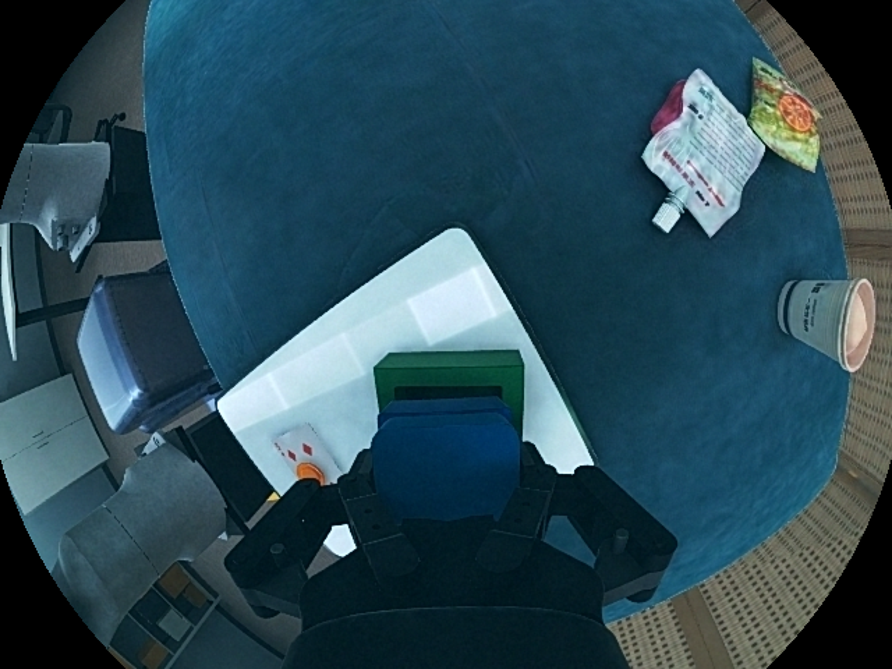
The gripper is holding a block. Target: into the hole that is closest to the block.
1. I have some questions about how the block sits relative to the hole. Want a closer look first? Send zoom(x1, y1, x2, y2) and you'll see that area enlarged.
zoom(330, 340, 550, 560)
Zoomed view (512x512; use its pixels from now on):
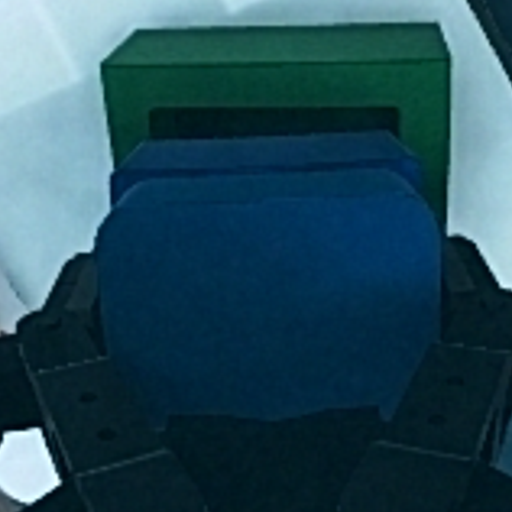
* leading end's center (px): [271, 256]
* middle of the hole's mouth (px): [278, 219]
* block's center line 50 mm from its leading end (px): [272, 338]
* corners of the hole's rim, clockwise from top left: [147, 107], [401, 105], [398, 314], [174, 309]
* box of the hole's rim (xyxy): [147, 105, 401, 314]
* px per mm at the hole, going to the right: 3.6
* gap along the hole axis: 18 mm
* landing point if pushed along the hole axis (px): [279, 220]
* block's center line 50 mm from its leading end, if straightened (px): [240, 389]
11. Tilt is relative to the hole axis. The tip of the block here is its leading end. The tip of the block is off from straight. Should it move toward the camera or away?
toward
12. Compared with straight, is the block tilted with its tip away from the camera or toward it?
It's tilted with its tip away from the camera.
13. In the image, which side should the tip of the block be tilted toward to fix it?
Right
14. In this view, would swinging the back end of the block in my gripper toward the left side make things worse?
No
